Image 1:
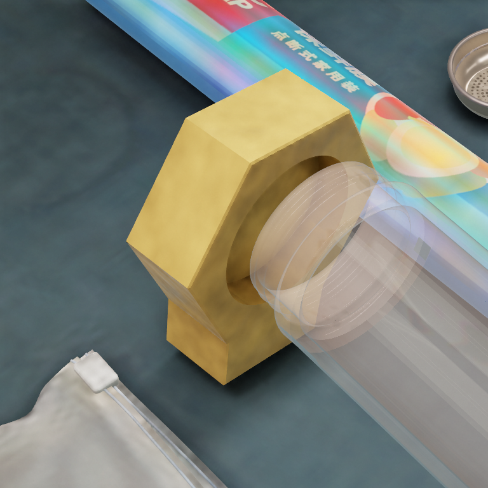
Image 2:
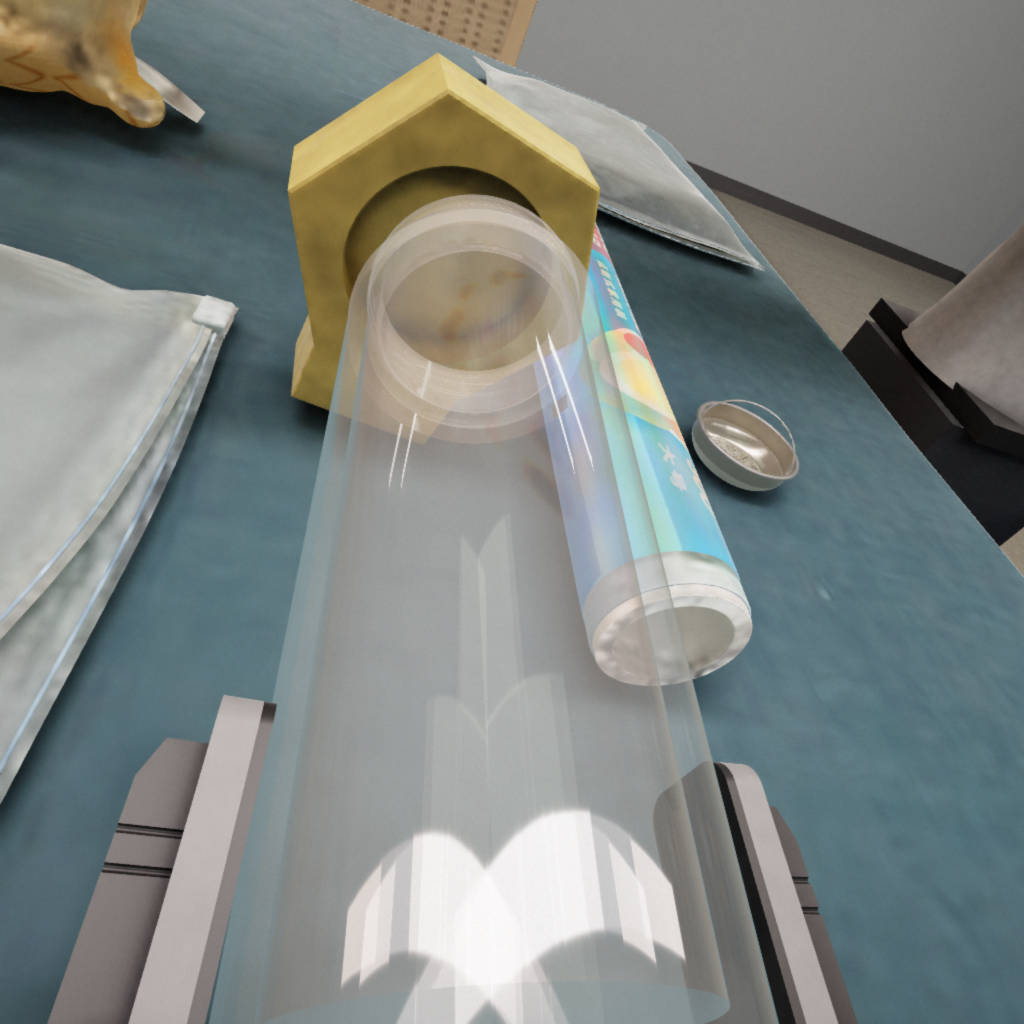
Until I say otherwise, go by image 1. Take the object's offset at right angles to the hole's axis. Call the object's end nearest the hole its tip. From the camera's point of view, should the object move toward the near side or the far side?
Toward the near side.
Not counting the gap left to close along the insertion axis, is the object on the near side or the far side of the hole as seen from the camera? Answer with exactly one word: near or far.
far
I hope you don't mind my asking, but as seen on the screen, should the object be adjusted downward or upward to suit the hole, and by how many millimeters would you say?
Downward, 6 mm
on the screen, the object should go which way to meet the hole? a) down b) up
a
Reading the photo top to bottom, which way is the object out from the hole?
Toward the top
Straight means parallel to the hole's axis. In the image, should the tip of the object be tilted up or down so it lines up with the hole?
down
